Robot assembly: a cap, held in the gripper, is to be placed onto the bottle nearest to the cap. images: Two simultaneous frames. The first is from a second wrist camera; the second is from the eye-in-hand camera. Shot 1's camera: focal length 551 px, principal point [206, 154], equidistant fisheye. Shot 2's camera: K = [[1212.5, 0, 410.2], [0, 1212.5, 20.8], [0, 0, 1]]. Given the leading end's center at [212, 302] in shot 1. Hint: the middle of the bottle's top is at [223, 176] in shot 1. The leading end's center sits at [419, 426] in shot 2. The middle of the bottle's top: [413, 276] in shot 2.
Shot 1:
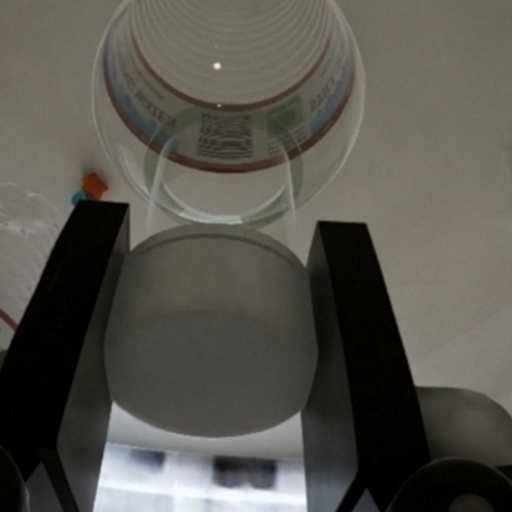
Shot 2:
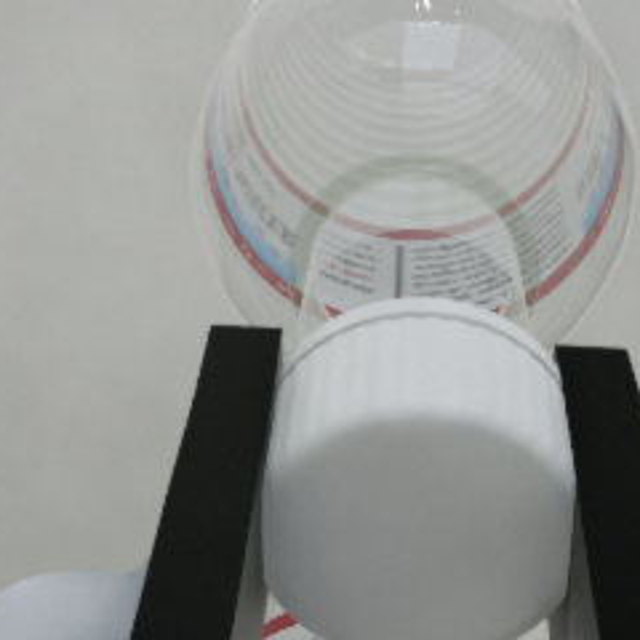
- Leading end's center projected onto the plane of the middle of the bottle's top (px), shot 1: [219, 176]

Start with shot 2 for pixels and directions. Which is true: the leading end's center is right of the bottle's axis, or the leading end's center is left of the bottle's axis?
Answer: Right
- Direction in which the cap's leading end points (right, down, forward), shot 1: [0.05, -0.48, 0.88]

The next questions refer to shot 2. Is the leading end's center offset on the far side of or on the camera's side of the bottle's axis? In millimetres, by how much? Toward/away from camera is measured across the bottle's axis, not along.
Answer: Far side, 0.1 mm

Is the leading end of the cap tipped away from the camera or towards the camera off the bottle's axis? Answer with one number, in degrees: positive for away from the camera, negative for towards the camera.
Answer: -6
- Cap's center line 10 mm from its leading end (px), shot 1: [209, 355]
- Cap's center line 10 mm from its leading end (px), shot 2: [418, 504]
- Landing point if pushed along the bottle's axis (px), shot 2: [419, 277]
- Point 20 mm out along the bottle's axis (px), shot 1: [219, 254]
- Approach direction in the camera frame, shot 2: [0.01, -0.26, 0.97]
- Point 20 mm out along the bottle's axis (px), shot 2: [412, 368]
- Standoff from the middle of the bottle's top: 29.8 mm
